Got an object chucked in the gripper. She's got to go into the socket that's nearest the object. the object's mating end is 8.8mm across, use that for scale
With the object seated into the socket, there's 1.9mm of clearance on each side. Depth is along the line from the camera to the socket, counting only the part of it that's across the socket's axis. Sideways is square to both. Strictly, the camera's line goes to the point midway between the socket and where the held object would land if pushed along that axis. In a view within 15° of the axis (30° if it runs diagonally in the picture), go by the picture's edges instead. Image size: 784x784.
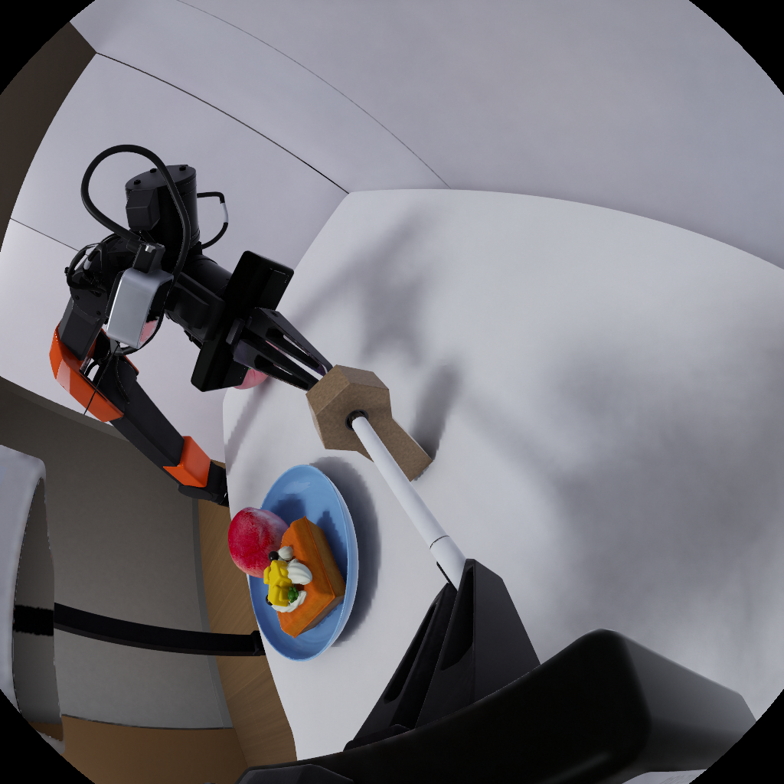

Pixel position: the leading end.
[353, 414]

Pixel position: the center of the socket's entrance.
[356, 420]

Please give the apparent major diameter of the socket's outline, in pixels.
22 px

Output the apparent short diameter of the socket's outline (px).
17 px

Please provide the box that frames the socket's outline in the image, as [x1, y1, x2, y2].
[346, 410, 366, 429]

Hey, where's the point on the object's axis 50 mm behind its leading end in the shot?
[392, 474]

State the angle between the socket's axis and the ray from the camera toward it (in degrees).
40°

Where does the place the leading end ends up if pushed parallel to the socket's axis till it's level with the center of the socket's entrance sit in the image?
[351, 411]

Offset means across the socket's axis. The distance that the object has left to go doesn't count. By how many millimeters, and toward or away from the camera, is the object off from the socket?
7.8 mm toward the camera.

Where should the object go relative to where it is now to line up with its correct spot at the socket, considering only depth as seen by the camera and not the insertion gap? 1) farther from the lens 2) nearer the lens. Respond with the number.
1

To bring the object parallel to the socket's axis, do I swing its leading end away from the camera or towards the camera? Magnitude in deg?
Away, 1°

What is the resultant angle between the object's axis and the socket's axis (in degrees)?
1°
